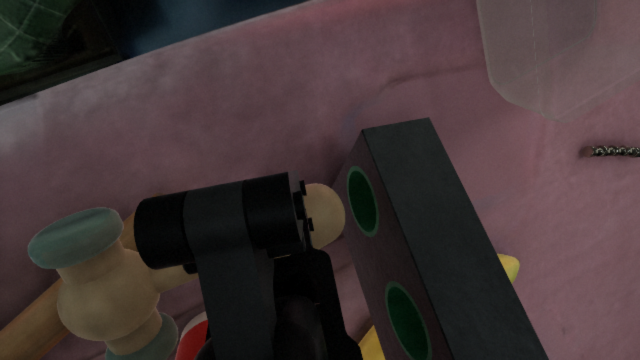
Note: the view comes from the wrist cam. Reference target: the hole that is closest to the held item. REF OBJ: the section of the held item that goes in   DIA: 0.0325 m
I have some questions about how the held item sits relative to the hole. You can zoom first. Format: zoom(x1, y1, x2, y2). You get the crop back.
zoom(60, 40, 380, 360)
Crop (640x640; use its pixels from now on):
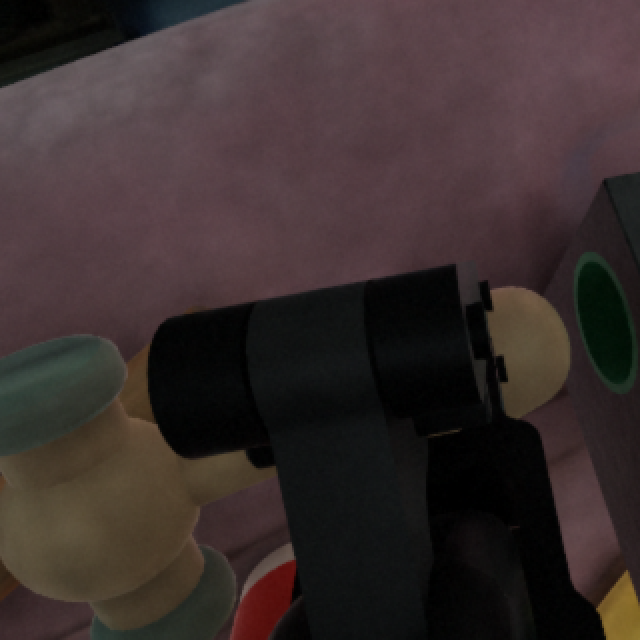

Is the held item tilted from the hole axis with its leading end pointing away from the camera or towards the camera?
away

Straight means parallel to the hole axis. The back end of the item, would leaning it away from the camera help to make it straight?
Yes

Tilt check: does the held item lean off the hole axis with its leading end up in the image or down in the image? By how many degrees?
up, 7°

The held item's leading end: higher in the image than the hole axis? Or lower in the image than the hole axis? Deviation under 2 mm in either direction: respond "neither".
neither
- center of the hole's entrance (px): (602, 322)
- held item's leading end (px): (559, 330)
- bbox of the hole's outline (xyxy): [577, 261, 632, 384]
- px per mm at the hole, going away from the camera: 1.4
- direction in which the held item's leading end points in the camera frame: [0.90, -0.32, 0.31]
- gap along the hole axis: 12 mm
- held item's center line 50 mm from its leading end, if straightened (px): (369, 376)
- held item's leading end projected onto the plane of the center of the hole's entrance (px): (601, 320)
